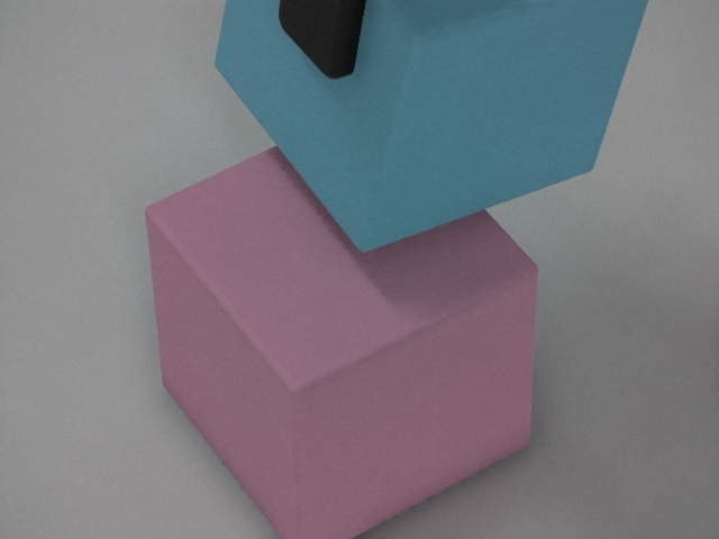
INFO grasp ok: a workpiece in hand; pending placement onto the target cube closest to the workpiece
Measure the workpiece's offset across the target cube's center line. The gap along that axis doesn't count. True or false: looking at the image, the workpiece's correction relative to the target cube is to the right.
False
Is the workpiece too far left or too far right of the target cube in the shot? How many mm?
Right, 14 mm
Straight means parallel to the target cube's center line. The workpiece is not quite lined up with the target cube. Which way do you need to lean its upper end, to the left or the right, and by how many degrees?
To the left, 11°
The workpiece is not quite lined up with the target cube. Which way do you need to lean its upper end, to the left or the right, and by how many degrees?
To the left, 11°
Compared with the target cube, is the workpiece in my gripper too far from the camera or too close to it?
It's too far from the camera.
